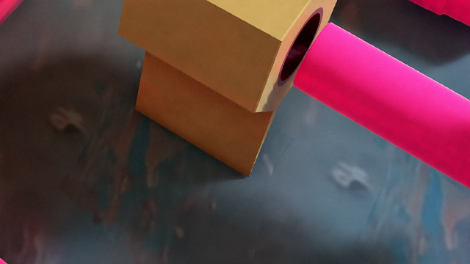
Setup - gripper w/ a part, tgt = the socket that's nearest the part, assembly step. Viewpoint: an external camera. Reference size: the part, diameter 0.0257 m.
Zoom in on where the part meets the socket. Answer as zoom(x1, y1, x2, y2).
zoom(230, 0, 470, 240)
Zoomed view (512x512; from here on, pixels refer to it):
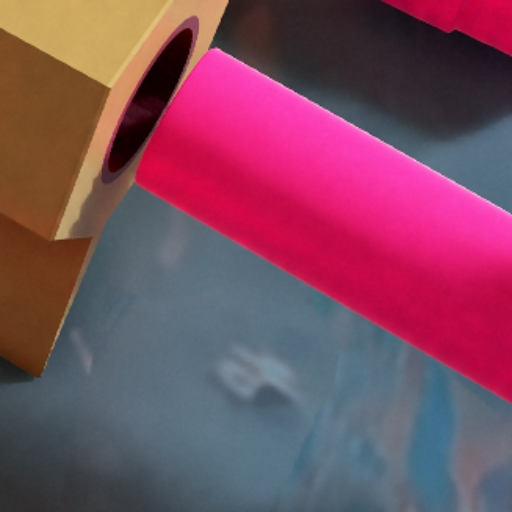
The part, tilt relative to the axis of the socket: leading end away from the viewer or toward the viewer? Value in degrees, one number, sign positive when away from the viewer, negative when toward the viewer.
-4
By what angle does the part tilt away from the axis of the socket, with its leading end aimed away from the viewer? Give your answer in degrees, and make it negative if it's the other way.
-4
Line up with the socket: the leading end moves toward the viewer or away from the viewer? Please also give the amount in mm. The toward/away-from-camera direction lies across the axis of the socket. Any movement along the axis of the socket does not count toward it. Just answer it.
1 mm toward
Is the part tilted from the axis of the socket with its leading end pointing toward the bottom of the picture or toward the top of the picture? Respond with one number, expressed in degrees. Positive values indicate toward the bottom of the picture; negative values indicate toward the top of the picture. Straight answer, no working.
-1
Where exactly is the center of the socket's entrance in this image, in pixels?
[150, 101]
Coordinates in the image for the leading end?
[174, 115]
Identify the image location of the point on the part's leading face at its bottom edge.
[134, 183]
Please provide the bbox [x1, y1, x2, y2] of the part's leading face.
[133, 46, 214, 182]
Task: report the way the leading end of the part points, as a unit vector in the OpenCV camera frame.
[-0.85, -0.51, 0.15]
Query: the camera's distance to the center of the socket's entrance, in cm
25.7 cm
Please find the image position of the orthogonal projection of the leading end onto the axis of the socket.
[174, 114]
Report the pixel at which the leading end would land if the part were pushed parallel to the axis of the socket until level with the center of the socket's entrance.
[150, 102]
